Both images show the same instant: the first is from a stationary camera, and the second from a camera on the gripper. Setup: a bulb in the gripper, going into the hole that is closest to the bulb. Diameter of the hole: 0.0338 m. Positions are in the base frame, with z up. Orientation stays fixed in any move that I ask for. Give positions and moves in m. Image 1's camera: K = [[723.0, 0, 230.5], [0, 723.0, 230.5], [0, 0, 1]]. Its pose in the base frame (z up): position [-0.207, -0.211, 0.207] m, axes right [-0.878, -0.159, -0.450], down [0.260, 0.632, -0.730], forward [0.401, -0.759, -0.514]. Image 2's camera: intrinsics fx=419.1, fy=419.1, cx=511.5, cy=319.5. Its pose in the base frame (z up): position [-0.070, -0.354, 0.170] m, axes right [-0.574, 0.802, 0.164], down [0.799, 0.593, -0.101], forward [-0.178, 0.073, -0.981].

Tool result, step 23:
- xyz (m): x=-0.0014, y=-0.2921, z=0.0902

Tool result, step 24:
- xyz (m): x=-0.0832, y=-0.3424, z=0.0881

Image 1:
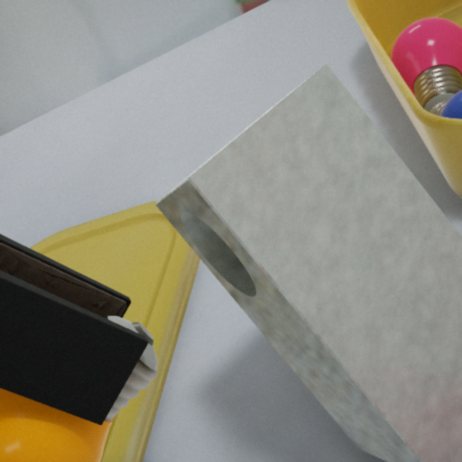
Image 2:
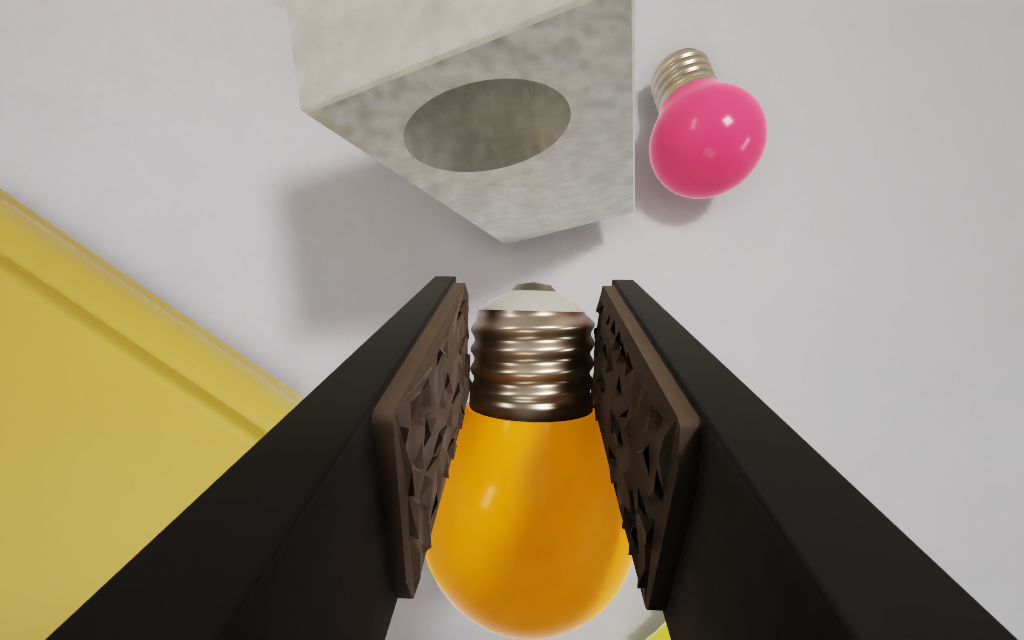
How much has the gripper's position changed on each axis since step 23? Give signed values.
x=-0.0818, y=-0.0503, z=-0.0021
